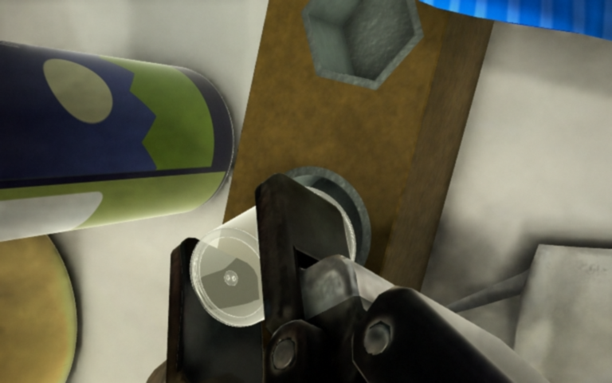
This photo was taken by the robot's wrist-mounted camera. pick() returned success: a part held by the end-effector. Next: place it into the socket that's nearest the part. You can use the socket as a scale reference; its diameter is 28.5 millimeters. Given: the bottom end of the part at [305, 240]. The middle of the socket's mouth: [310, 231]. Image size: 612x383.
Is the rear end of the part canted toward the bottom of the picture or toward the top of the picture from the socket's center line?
down

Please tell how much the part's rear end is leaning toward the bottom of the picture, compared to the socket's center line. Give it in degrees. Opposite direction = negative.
5.5
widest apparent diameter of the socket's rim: 113 px
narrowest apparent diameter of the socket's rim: 98 px
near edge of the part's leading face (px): [353, 228]
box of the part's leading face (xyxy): [257, 185, 356, 294]
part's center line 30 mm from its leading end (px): [238, 274]
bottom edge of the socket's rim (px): [325, 286]
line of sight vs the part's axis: 30.9 degrees
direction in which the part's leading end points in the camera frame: [0.46, -0.16, 0.87]
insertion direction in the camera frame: [0.47, -0.07, 0.88]
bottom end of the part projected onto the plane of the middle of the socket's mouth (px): [313, 238]
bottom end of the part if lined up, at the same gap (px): [301, 233]
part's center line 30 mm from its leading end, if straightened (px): [236, 260]
